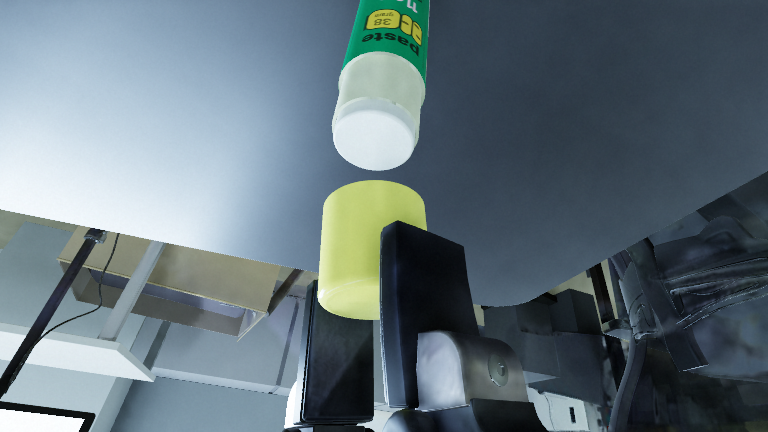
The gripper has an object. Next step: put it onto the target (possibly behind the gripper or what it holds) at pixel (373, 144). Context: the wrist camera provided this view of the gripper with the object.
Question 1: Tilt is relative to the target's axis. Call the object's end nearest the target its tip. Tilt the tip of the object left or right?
Right
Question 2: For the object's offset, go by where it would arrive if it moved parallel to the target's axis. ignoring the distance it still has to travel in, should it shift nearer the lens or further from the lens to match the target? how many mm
nearer the lens, 12 mm
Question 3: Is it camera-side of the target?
No.
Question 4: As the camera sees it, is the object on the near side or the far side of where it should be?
the far side
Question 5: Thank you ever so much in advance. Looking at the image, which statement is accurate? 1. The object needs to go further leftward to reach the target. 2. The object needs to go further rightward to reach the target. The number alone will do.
1
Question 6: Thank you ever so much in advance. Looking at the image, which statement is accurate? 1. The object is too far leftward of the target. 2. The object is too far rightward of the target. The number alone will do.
2
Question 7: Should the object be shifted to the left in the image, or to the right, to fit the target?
It should be shifted to the left.
